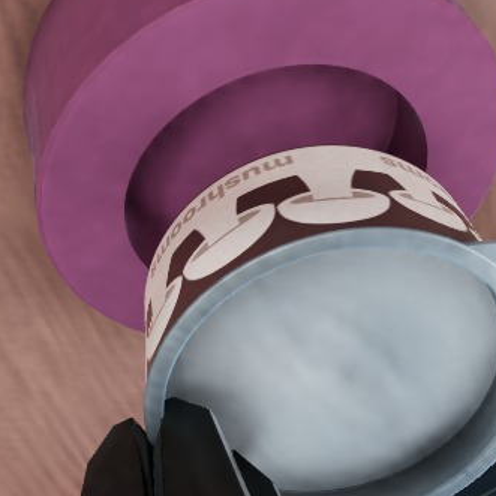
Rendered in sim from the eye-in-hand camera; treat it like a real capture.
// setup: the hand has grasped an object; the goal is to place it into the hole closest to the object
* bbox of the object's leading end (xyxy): [145, 142, 472, 417]
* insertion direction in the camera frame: [-0.19, -0.75, 0.64]
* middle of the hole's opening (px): (277, 199)
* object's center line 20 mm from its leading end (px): (331, 359)
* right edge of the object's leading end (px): (470, 239)
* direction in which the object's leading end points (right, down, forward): [-0.08, -0.56, 0.83]
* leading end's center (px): (309, 296)
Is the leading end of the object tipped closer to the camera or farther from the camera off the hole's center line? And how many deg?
16° farther
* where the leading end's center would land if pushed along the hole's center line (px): (275, 204)
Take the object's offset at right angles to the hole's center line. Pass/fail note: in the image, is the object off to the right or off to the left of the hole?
Off to the left
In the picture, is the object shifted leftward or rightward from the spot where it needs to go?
It's shifted leftward.
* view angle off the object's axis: 36°
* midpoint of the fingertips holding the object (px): (185, 445)
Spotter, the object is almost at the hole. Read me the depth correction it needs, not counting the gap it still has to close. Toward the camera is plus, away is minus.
+1.4 mm
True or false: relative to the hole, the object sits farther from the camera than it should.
True
